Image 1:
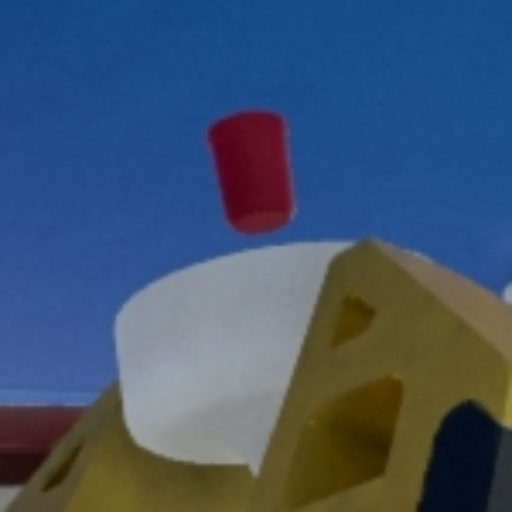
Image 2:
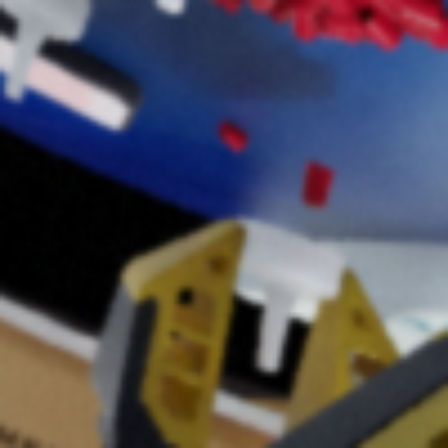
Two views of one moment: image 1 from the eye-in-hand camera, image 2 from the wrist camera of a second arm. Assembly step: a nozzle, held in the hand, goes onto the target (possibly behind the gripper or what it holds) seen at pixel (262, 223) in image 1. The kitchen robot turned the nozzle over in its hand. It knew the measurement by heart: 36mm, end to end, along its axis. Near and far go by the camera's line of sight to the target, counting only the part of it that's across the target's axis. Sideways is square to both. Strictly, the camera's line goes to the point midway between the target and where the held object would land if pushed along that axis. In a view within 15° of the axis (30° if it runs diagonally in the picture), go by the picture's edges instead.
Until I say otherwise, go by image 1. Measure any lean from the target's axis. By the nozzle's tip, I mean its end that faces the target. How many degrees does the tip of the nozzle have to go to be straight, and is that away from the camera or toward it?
2°, toward the camera

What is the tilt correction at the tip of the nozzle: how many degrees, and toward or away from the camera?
2° toward the camera

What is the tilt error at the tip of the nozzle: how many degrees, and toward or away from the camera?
2° away from the camera

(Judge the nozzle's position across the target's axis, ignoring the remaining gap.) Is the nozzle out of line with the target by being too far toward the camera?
Yes
